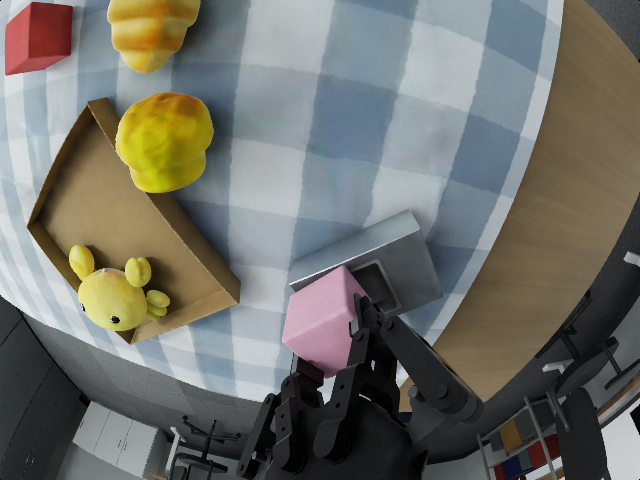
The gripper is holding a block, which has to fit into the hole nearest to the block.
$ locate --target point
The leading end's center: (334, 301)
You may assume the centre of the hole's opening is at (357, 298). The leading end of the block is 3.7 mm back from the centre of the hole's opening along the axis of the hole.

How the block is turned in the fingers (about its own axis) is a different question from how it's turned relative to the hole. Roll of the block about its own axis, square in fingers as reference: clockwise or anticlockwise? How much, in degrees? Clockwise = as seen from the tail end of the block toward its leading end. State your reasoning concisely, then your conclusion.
Across its leading end, its midline runs from (309, 315) to (361, 286)
Square in the fingers, that would run from (312, 318) to (358, 282)
So it's rolled about 10° clockwise
Answer: clockwise, 10°
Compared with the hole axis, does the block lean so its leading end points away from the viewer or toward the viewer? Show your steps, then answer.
If it were straight, the block would be seen about 44° from end-on
It's seen about 38° from end-on
Its tail end leans 44 - 38 = 6° toward the viewer, so its leading end points away from the viewer
Answer: away
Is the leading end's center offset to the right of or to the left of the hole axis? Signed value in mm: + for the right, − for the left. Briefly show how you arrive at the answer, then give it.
Leading end at (334, 301), hole at (357, 298)
Gap along the axis ≈ 3.7 mm
Pushed straight in, it lands at (334, 298)
Its miss has a component of 23.6 px to the left
Scale that way ≈ 1.3 px/mm
Offset = 23.6 / 1.3 = 18.2 mm
Answer: -18.2
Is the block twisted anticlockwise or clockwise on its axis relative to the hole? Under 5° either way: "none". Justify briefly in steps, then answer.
Across its leading end, its midline runs from (309, 315) to (361, 286)
Matched to the hole, that would run from (306, 312) to (363, 289)
So it's rolled about 8° anticlockwise
Answer: anticlockwise
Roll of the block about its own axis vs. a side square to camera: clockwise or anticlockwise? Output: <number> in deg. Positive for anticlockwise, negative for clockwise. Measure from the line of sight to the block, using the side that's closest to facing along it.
33
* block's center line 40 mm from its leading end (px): (335, 339)
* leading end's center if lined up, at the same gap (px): (358, 301)
